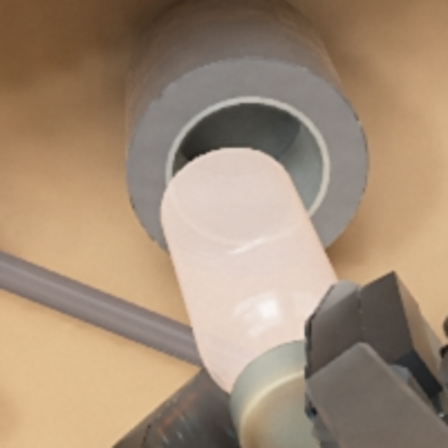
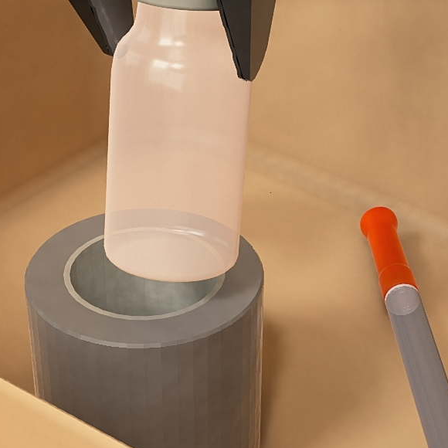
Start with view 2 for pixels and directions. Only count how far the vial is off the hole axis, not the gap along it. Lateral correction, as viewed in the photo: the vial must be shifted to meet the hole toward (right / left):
Left
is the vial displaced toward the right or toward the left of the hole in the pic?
toward the right
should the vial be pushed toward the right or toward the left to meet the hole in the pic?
toward the left
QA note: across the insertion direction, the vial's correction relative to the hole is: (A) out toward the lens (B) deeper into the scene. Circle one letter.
B
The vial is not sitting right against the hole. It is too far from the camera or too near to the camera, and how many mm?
Too near to the camera, by 2 mm.
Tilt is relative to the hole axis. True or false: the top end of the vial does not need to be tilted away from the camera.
True
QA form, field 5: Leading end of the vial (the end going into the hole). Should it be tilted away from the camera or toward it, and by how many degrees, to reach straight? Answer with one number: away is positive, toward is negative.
12°
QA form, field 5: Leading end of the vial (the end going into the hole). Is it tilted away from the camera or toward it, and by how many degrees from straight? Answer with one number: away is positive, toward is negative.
-12°
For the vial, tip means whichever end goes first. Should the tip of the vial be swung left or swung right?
It should be swung right.
